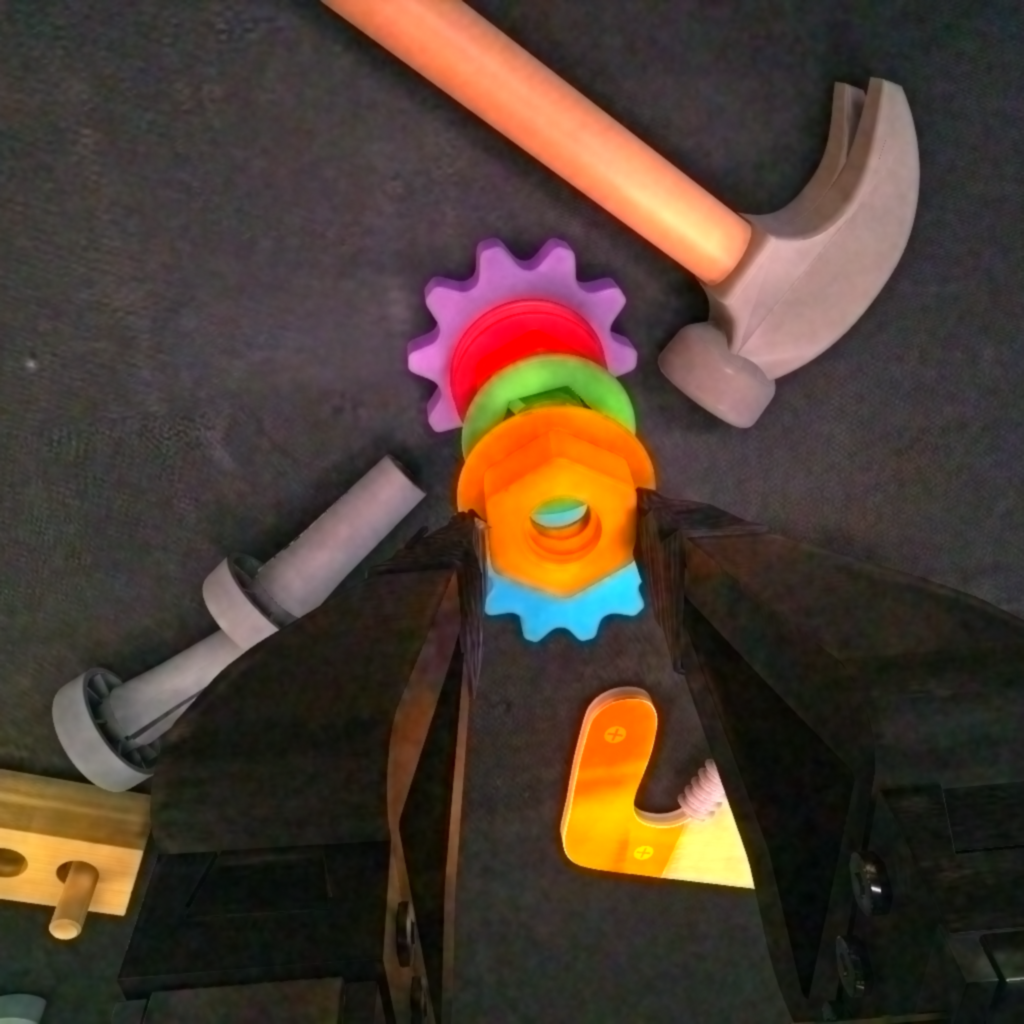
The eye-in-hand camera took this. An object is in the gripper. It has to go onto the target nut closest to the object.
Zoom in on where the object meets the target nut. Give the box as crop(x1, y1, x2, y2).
crop(390, 300, 730, 640)
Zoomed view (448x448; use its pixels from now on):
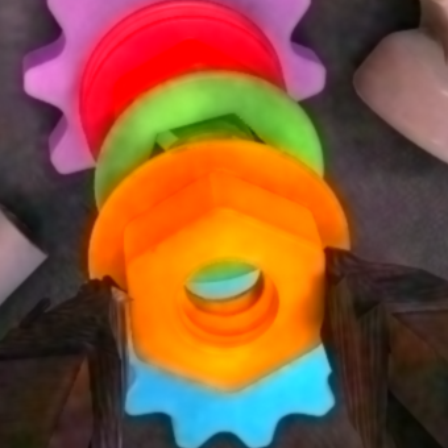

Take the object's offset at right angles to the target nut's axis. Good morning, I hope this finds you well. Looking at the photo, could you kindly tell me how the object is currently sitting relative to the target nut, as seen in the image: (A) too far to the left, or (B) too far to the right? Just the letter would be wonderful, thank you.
A

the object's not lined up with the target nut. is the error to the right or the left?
to the left

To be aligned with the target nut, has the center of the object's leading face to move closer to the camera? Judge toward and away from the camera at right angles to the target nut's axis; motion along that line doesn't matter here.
no

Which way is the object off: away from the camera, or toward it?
toward

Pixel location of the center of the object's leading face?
(218, 255)

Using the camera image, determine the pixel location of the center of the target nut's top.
(211, 184)

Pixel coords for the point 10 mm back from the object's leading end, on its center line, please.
(225, 295)

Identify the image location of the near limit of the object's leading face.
(179, 143)

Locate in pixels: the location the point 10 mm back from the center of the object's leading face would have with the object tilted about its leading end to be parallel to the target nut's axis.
(231, 293)

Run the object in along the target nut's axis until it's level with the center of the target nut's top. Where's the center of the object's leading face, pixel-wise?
(195, 184)

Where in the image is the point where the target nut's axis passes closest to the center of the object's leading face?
(236, 255)
